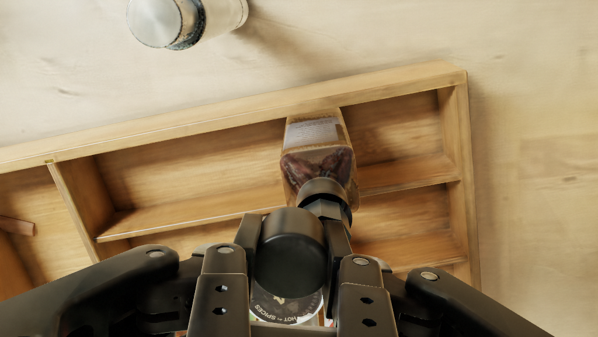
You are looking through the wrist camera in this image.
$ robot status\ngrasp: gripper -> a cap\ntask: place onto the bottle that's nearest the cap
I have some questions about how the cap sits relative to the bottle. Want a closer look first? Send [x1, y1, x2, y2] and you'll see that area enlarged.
[210, 140, 400, 330]
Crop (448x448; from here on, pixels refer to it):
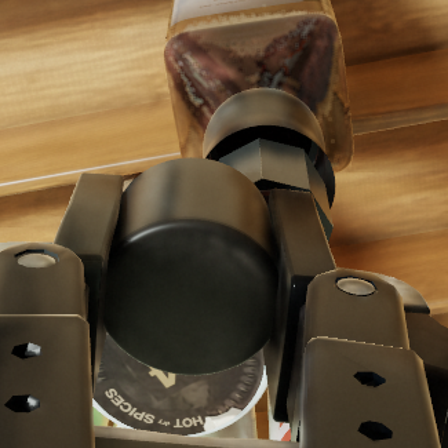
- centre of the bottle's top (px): [269, 234]
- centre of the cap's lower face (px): [192, 228]
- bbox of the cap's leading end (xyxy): [113, 157, 271, 294]
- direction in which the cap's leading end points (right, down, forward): [0.00, -0.38, 0.93]
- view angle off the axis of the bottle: 31.1°
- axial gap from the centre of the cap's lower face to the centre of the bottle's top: 7.3 mm
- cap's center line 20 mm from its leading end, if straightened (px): [188, 299]
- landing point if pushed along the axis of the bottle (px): [193, 206]
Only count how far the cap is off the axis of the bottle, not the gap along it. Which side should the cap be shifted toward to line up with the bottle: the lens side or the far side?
the far side
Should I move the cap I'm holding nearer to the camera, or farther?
I should move it farther.
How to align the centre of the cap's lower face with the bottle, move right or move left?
right
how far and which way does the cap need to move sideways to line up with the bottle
12.9 mm right
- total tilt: 0.9°
